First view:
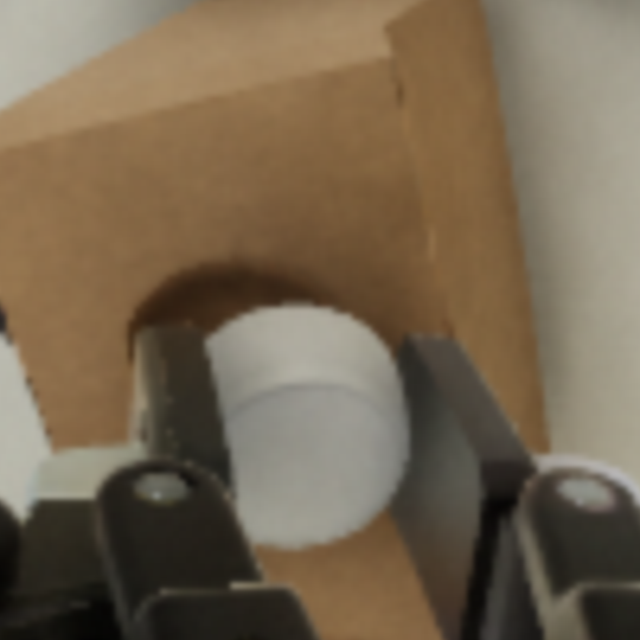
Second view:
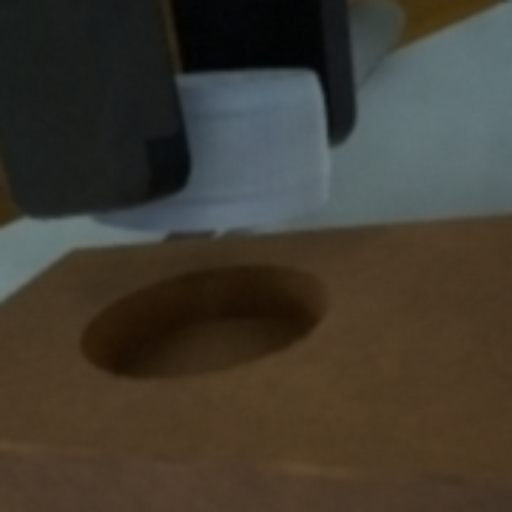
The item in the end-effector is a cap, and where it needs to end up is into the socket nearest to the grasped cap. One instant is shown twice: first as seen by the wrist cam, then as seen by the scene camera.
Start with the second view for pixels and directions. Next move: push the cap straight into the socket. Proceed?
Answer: No. Tilt the cap's back end 8 deg left, pivoting on its leading end. Move the cap 3 mm left and 6 mm closer to the camera. Then slide it straight in.
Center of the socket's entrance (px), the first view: [237, 364]
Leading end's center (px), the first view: [287, 402]
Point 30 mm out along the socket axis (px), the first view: [235, 492]
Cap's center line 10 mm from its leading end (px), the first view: [298, 451]
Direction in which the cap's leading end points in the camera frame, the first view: [-0.01, -0.60, 0.80]
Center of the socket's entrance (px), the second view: [202, 314]
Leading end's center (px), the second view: [205, 200]
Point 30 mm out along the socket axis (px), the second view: [144, 35]
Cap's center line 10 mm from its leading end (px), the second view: [201, 109]
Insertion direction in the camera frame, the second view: [0.21, 0.85, 0.49]
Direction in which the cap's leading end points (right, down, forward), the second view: [0.07, 0.88, 0.47]
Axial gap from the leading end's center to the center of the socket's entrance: 12 mm
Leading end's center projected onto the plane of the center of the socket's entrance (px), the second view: [222, 292]
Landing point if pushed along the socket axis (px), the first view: [284, 357]

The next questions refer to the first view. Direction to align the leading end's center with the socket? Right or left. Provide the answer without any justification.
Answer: Left

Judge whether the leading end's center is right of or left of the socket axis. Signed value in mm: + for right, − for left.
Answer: 6

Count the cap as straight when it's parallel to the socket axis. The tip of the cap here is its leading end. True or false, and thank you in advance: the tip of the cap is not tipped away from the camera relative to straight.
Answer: True

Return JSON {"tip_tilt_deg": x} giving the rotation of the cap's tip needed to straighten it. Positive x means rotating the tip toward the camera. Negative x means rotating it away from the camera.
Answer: {"tip_tilt_deg": -6}
